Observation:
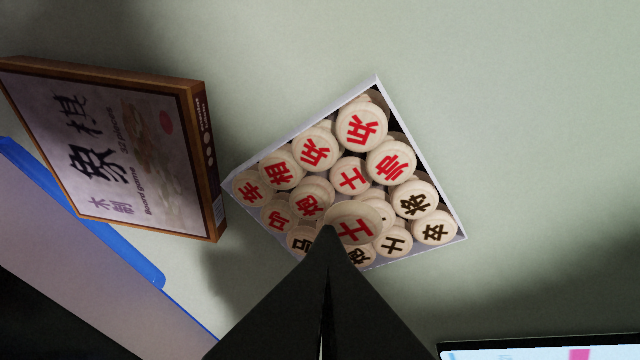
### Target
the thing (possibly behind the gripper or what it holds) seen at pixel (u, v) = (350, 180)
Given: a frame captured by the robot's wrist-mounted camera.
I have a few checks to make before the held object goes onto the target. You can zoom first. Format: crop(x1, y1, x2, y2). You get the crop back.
crop(310, 100, 450, 240)
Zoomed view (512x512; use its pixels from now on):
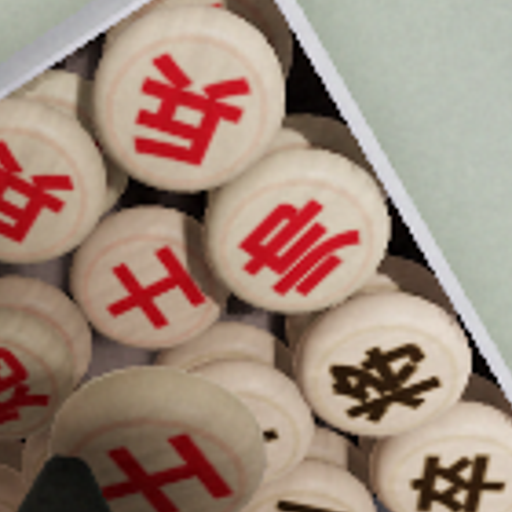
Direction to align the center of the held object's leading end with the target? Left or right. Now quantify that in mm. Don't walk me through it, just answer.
2.8 mm left
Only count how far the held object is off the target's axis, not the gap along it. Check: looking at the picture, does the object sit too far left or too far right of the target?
Too far right
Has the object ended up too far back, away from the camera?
No
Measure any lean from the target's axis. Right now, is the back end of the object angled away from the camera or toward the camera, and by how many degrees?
Away from the camera, 8 degrees
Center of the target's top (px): [148, 292]
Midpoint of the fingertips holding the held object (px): [63, 494]
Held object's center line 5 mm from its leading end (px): [155, 459]
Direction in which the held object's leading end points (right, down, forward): [0.14, -0.66, 0.74]
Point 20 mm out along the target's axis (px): [141, 367]
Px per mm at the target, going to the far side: 5.0
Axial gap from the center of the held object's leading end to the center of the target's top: 38.3 mm
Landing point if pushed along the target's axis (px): [166, 270]
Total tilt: 8°
